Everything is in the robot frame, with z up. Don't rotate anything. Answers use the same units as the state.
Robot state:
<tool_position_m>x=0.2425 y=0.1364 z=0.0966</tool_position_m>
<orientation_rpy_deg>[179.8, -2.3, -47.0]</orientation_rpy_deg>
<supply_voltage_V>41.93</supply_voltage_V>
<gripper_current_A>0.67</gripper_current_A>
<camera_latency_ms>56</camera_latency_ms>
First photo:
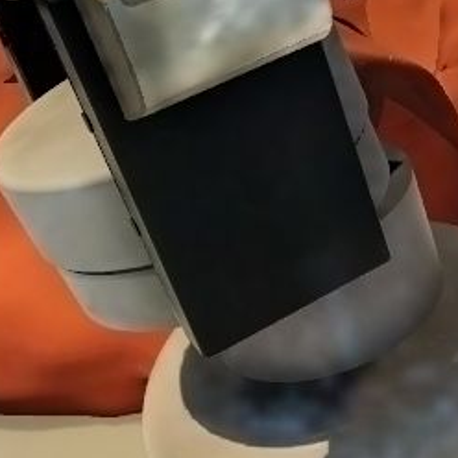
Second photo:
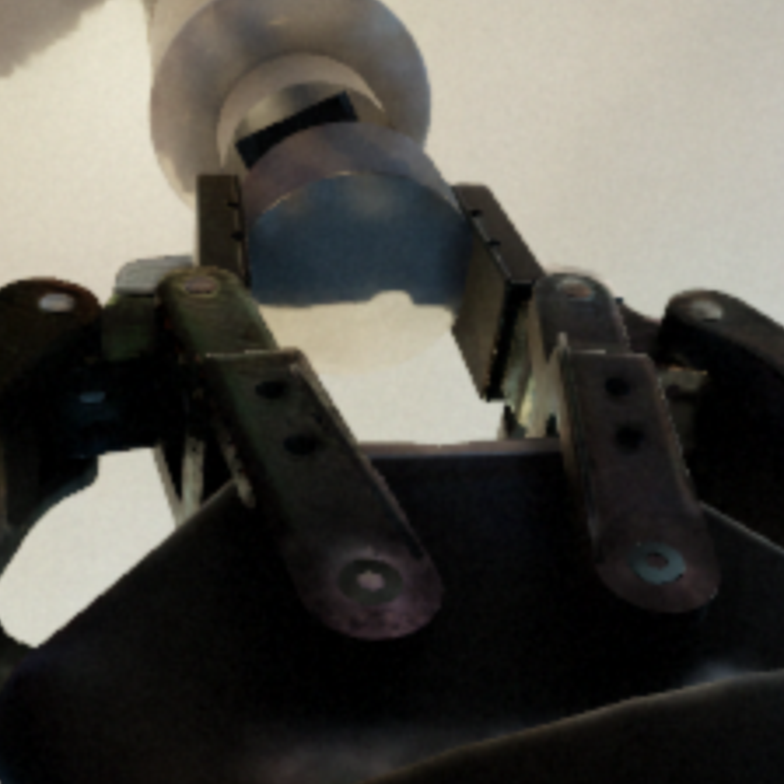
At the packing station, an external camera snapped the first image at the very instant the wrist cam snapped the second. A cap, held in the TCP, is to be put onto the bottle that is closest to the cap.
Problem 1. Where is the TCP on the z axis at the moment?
0.0966 m
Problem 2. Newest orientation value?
[179.8, -2.3, -47.0]
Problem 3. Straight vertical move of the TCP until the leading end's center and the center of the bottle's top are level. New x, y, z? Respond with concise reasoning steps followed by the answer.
Now at x=0.2425 y=0.1364 z=0.0966
Move by x=0.0000 y=0.0000 z=-0.0032
x: 0.2425 + 0.0000 = 0.2425
y: 0.1364 + 0.0000 = 0.1364
z: 0.0966 - 0.0032 = 0.0934
Answer: x=0.2425 y=0.1364 z=0.0934
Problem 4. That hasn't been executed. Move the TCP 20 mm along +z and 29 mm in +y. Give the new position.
x=0.2425 y=0.1654 z=0.1166
